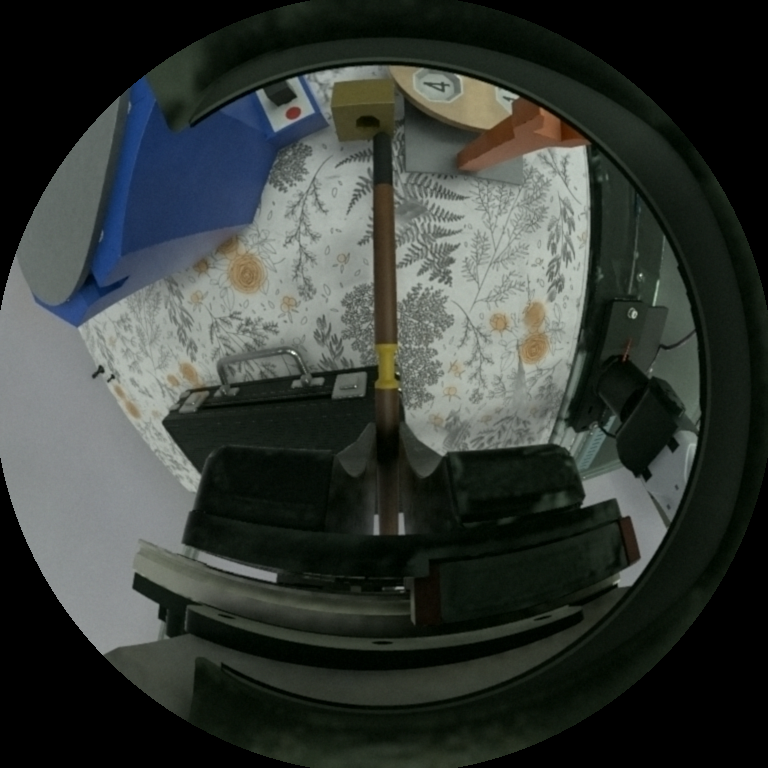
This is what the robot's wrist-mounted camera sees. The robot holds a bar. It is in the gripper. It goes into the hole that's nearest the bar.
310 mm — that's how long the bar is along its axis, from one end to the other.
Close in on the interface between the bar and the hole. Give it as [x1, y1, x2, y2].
[340, 90, 440, 190]
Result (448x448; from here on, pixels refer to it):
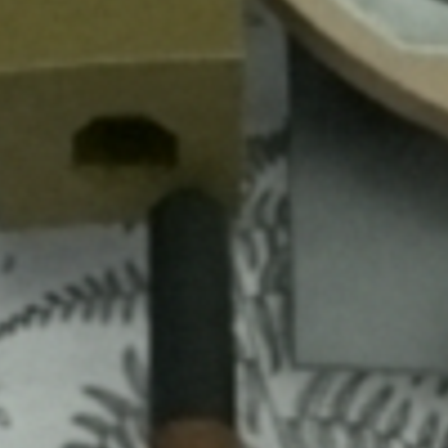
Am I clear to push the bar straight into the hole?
No. Shift the bar 9.4 mm to the left and 10.4 mm toward the viewer. Then slide it straight in.
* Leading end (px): (188, 205)
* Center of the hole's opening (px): (122, 151)
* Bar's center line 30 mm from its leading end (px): (191, 339)
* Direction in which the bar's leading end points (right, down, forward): [-0.02, -1.00, -0.10]
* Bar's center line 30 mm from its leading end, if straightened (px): (193, 339)
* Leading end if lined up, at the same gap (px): (122, 160)
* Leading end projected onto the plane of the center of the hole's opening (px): (188, 196)
